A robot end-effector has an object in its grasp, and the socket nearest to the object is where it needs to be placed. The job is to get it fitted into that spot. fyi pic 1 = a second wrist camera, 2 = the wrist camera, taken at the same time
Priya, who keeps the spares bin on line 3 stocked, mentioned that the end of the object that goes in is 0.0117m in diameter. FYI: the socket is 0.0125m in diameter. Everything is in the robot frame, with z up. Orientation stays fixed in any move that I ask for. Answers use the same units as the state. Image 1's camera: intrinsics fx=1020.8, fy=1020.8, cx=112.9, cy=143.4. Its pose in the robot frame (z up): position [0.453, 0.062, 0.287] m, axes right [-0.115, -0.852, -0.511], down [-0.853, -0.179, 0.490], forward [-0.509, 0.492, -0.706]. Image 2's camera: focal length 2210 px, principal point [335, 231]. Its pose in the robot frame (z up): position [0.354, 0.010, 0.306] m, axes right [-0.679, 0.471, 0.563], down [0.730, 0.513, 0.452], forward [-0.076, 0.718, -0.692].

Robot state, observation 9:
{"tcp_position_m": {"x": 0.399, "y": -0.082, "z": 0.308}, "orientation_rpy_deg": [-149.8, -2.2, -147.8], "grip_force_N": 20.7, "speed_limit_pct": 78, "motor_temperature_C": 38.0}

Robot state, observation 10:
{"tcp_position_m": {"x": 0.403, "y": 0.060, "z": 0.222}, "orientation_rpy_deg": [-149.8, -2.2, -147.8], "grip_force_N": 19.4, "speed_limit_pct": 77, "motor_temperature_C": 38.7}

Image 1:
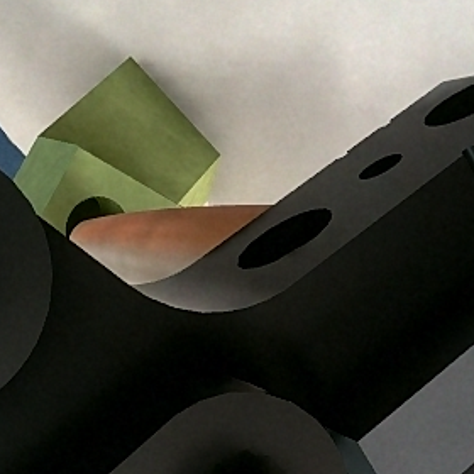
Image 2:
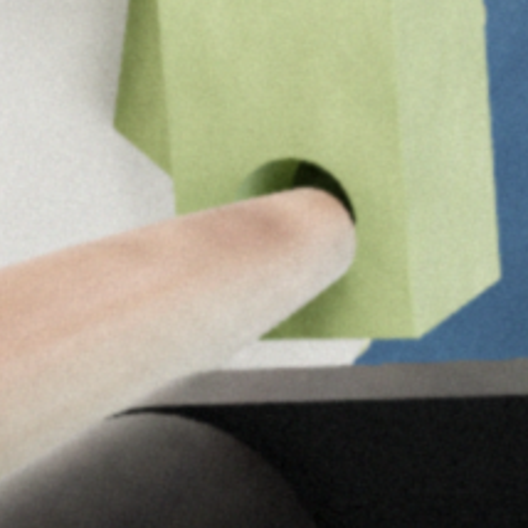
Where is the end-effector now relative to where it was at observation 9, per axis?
{"x": 0.004, "y": 0.142, "z": -0.086}
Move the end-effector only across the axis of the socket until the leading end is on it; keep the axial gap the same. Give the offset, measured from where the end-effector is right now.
{"x": 0.002, "y": -0.001, "z": -0.003}
